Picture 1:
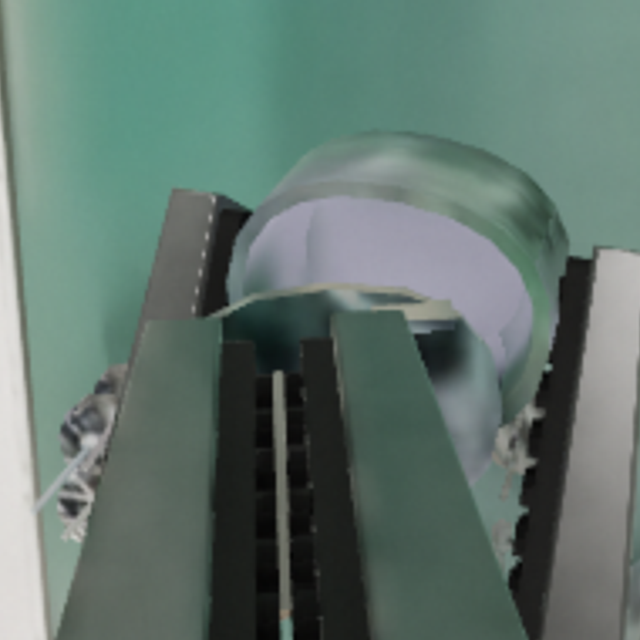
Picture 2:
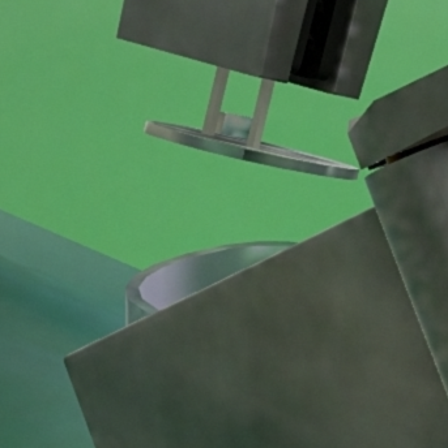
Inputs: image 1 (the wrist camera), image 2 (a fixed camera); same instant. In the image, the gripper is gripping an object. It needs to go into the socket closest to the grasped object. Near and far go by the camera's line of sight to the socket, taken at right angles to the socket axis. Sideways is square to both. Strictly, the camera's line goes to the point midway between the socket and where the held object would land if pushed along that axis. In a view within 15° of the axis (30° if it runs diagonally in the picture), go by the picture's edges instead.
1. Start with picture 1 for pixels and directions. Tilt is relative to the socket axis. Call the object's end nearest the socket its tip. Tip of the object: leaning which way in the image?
Left

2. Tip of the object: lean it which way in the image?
Right

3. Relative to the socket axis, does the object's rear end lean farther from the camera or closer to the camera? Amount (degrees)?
closer, 10°

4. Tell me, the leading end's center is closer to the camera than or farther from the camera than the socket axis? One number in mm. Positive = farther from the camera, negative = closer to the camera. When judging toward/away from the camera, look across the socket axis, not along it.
-0.1
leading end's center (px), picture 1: (331, 410)
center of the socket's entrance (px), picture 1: (382, 316)
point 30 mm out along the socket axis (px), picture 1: (258, 547)
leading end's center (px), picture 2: (251, 155)
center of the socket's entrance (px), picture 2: (250, 284)
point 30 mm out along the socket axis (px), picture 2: (253, 15)
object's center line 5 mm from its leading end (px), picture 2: (262, 109)
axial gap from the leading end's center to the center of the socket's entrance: 14.6 mm
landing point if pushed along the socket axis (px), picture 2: (250, 284)
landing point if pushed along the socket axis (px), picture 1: (382, 315)
